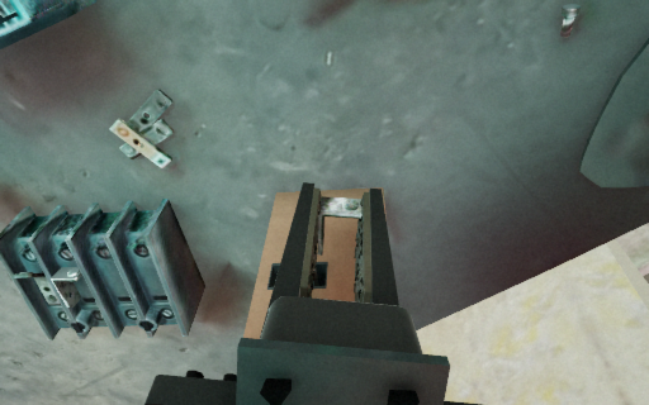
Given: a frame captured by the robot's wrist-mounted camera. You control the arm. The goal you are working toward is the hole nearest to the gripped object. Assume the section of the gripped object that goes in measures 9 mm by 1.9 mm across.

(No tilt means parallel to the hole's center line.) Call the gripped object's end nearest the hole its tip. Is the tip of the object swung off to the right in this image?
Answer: No.

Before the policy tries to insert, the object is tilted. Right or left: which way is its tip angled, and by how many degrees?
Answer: Left, 7 degrees

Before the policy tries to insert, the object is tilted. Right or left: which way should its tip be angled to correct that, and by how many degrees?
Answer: Right, 7 degrees

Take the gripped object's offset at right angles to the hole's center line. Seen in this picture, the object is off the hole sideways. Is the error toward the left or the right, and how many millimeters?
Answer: Toward the right, 1.7 mm

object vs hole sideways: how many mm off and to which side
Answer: 1.7 mm, right

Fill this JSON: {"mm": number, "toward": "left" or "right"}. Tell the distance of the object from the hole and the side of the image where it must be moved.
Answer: {"mm": 1.7, "toward": "left"}
